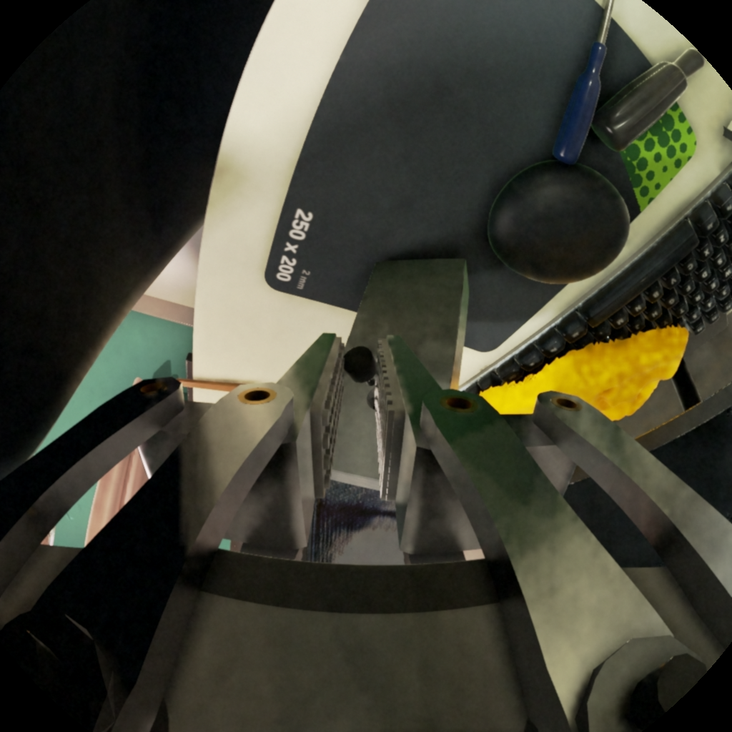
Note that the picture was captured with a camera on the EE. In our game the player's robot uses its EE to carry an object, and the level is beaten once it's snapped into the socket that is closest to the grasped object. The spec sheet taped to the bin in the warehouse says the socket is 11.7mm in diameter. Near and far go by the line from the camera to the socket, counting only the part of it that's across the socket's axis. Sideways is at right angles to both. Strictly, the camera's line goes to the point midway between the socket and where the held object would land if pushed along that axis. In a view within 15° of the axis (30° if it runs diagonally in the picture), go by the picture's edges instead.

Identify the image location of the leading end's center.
(371, 382)
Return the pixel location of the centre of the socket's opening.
(379, 397)
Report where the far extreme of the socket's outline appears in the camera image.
(373, 387)
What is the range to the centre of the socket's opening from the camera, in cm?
13.6 cm
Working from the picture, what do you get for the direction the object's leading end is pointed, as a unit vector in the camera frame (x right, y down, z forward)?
[0.32, 0.54, 0.78]
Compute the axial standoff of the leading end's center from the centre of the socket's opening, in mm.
19.8 mm
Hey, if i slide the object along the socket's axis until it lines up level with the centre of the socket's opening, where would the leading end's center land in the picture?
(385, 405)
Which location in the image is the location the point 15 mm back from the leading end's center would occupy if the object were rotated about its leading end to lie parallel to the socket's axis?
(358, 360)
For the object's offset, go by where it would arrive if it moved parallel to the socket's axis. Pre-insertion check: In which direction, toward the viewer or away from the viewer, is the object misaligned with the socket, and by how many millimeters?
Toward the viewer, 4.8 mm
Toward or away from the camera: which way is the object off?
Toward the camera
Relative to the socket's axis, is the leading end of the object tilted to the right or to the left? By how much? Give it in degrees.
Right, 1°
